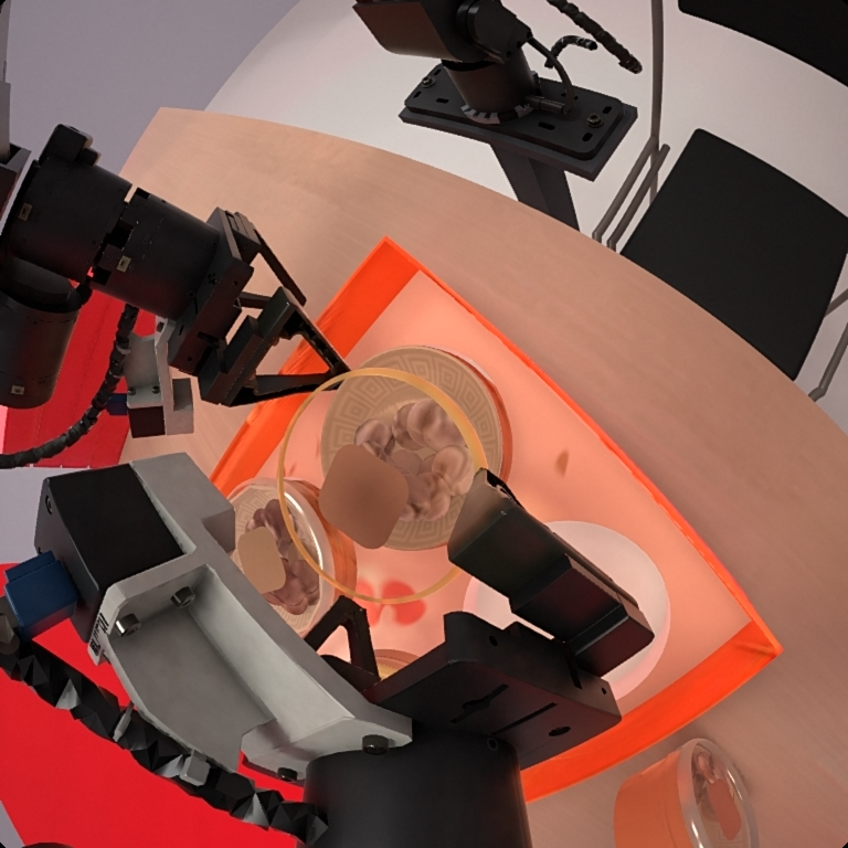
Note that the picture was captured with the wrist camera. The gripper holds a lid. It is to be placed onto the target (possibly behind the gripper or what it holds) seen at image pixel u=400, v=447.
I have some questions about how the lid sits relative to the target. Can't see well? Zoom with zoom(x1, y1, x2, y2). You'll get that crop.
zoom(130, 210, 580, 660)
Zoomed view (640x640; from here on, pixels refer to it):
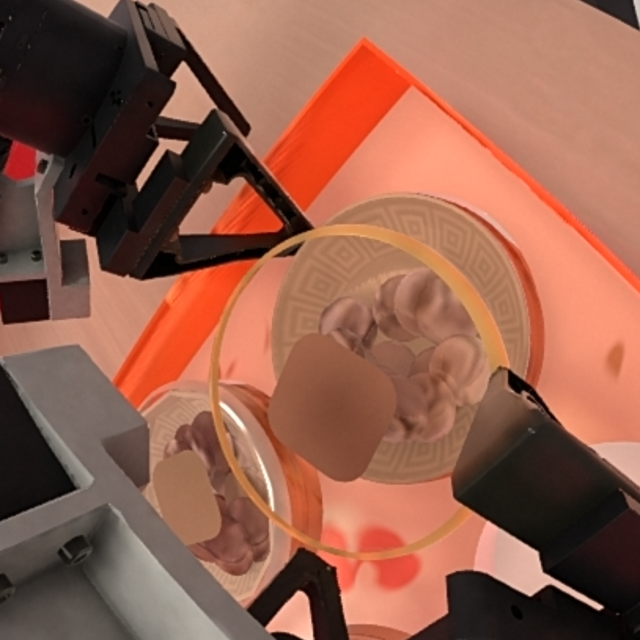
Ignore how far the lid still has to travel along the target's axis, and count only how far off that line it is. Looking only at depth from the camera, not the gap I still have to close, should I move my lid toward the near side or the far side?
Toward the near side.
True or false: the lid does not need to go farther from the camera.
True
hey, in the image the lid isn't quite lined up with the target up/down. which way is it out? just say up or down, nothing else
down
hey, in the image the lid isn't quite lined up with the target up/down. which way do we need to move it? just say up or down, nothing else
up
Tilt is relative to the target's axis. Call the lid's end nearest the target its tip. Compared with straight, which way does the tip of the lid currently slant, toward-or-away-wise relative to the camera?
Away from the camera
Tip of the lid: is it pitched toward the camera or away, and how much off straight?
Away, 4°
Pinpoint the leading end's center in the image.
(354, 393)
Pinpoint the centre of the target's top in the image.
(384, 337)
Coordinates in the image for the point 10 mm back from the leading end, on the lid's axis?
(340, 397)
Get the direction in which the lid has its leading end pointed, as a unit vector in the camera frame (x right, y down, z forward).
[0.38, 0.01, 0.93]
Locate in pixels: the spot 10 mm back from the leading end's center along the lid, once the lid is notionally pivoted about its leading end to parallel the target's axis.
(338, 395)
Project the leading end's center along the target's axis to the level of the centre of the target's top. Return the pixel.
(377, 391)
